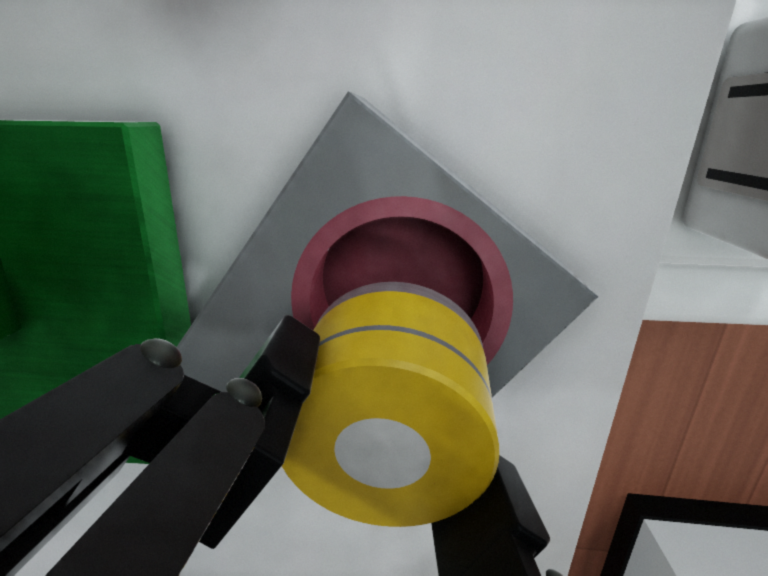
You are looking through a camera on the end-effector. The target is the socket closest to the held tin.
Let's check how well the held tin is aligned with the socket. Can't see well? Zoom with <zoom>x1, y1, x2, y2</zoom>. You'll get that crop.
<zoom>180, 160, 550, 530</zoom>
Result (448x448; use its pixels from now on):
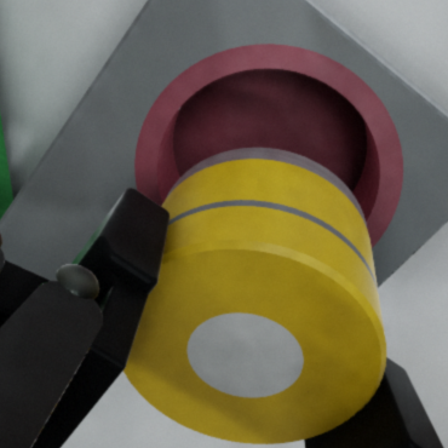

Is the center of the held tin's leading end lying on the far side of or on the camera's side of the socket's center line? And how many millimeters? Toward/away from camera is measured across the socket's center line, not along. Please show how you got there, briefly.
Leading end at (261, 239), socket at (266, 178)
Gap along the axis ≈ 7.6 mm
Pushed straight in, it lands at (263, 220)
Its miss has a component of 41.7 px away from the camera
Scale that way ≈ 4.73 px/mm
Offset = 41.7 / 4.73 = 8.8 mm
So: 8.8 mm to the far side

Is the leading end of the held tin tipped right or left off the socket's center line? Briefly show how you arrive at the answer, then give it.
Leading end at (261, 239)
20 mm back along its center line: (250, 320)
If it were straight, that would be at (256, 308)
The difference has a component of 6.0 px left
At about 6.8 px/mm, that's 6.0 / 6.8 = 0.9 mm
Its tail end leans asin(0.9 / 20) = 3° that way, so its leading end points right
So: right

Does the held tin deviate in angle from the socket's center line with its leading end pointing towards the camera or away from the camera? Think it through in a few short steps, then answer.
Leading end at (261, 239)
20 mm back along its center line: (250, 320)
If it were straight, that would be at (256, 308)
The difference has a component of 12.7 px away from the camera
At about 5.63 px/mm, that's 12.7 / 5.63 = 2.3 mm
Its tail end leans asin(2.3 / 20) = 7° that way, so its leading end points towards the camera
So: towards

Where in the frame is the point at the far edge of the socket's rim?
(260, 273)

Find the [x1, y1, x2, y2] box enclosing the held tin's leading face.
[159, 147, 367, 318]

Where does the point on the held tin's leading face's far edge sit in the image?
(256, 317)

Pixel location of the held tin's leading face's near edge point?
(267, 147)

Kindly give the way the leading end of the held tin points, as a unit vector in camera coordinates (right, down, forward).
[0.11, -0.45, 0.88]
